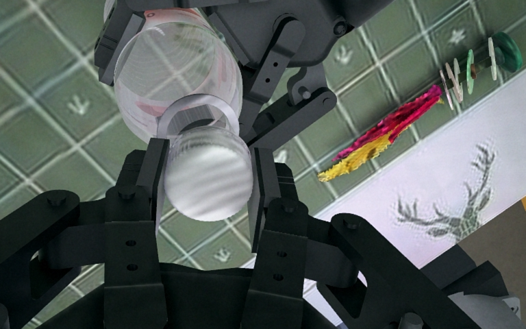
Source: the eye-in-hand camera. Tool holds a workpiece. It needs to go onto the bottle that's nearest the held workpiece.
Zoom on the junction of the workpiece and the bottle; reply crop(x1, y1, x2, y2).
crop(120, 40, 310, 230)
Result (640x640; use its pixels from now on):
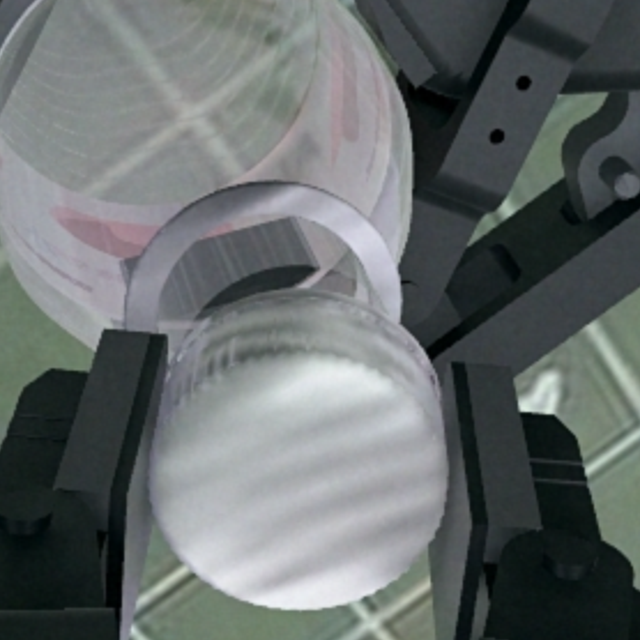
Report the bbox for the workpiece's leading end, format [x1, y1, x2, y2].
[158, 287, 443, 536]
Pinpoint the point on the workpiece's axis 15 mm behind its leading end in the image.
(299, 485)
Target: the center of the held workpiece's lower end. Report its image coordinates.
(302, 416)
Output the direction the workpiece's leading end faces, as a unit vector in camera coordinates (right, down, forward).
[-0.07, -0.48, 0.87]
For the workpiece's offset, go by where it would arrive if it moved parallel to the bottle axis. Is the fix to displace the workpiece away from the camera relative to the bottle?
No
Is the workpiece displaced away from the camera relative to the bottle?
Yes
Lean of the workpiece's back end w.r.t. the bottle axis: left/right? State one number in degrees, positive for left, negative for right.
11.6
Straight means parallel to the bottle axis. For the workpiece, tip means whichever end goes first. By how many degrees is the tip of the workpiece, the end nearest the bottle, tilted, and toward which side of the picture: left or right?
11.6° to the right
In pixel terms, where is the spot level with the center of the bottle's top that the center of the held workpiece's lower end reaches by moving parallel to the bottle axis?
(269, 338)
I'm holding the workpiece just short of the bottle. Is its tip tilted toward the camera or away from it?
Away from the camera.
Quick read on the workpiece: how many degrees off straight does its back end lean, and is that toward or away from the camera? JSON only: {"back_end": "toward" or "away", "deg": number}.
{"back_end": "toward", "deg": 4.4}
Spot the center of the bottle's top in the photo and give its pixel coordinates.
(266, 315)
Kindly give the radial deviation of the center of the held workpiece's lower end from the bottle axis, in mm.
3.0 mm
